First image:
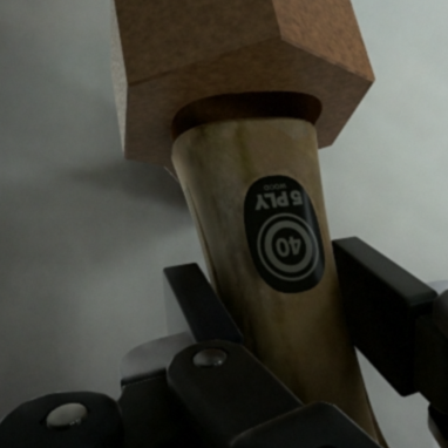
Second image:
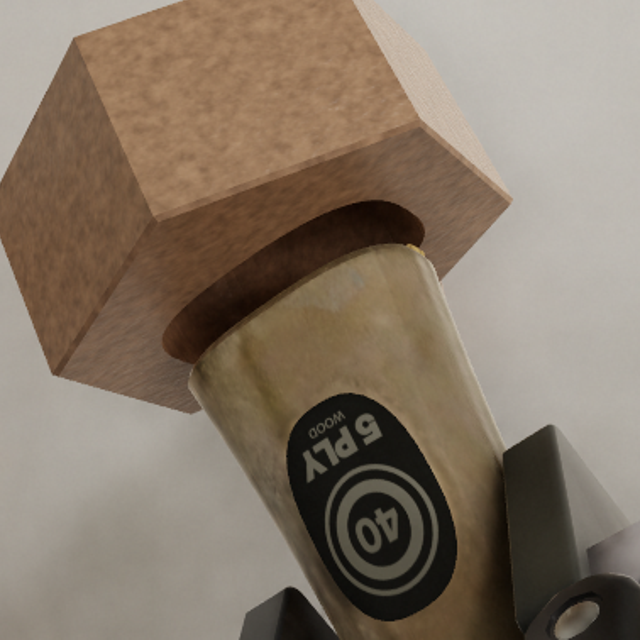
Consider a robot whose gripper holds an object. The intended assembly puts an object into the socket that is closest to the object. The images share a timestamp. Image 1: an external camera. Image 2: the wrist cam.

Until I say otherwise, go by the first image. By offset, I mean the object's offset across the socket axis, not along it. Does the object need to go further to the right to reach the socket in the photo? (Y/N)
Y
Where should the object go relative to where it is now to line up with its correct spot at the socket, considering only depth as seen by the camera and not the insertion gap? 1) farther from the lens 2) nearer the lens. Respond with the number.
2
